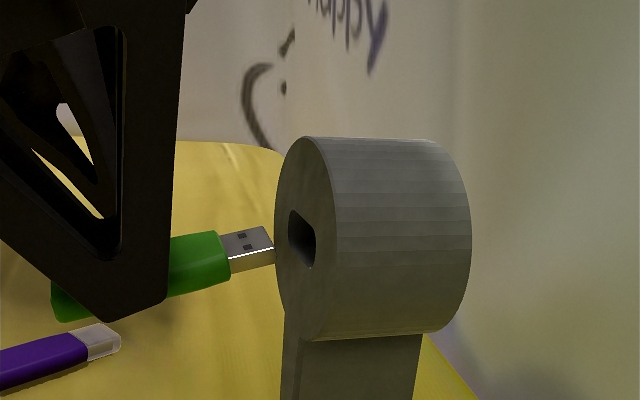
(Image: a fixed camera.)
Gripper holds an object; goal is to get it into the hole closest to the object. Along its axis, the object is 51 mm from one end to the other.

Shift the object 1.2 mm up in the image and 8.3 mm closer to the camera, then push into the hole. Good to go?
No. Tilt the object's rear end 12 deg up in the image and 6 deg closer to the camera, pivoting on its leading end. Then make that move, and slide it straight in.
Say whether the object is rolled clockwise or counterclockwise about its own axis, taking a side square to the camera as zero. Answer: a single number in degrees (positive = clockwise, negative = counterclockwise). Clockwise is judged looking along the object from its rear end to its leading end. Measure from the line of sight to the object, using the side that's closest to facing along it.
31
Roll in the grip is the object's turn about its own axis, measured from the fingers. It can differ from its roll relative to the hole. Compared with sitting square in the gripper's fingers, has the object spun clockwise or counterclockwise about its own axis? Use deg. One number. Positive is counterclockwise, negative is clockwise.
-9
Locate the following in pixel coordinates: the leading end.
(270, 243)
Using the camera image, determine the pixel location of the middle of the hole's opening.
(301, 237)
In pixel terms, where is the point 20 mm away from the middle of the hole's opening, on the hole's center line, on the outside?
(215, 239)
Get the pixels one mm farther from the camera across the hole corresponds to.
1.3
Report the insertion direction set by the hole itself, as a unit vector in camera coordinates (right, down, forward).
[0.94, 0.00, 0.34]
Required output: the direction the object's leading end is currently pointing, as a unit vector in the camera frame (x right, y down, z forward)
[0.95, -0.21, 0.25]
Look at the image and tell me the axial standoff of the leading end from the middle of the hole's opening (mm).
5.1 mm
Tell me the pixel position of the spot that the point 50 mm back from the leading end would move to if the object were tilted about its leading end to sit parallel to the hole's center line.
(48, 248)
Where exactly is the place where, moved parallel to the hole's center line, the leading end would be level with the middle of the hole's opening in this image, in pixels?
(290, 243)
